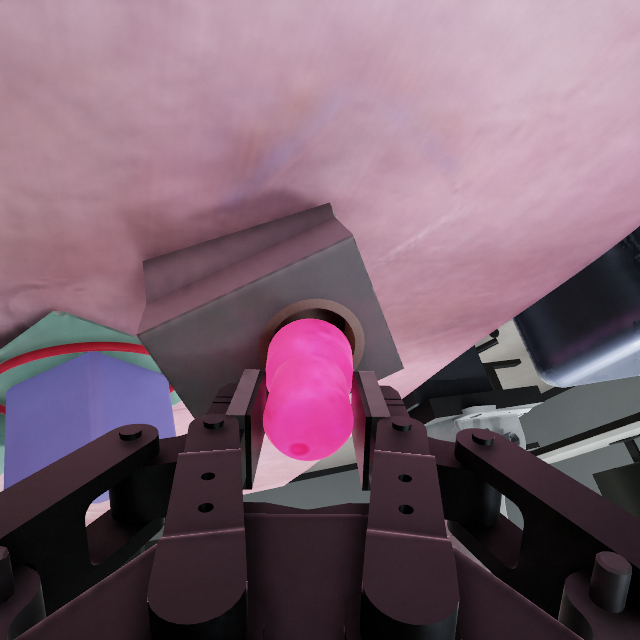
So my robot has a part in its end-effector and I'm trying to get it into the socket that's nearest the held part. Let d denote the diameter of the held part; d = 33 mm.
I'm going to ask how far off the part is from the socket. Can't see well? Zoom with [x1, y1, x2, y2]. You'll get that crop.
[190, 250, 410, 470]
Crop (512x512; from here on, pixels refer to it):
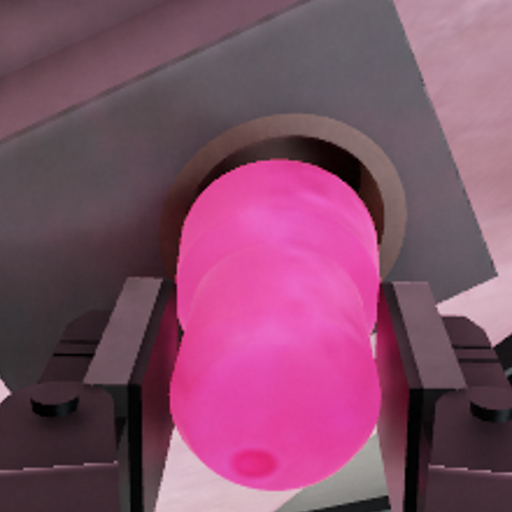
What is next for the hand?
Tilt the part's back end 10 deg right and 4 deg to the far side, pivoting on its leading end. Shift the part 1.8 mm right. Then guide it straight in.
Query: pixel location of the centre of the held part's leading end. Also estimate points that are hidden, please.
(279, 243)
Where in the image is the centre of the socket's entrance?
(285, 230)
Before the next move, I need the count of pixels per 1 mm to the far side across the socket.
5.0
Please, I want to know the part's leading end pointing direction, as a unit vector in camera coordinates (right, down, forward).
[-0.01, -0.42, 0.91]
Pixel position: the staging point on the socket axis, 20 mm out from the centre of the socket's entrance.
(308, 289)
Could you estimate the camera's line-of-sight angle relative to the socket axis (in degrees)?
30
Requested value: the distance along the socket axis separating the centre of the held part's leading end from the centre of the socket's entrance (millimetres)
4.1
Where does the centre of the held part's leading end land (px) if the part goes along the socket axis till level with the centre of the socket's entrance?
(275, 232)
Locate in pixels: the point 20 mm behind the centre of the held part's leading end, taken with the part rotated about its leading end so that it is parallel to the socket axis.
(302, 305)
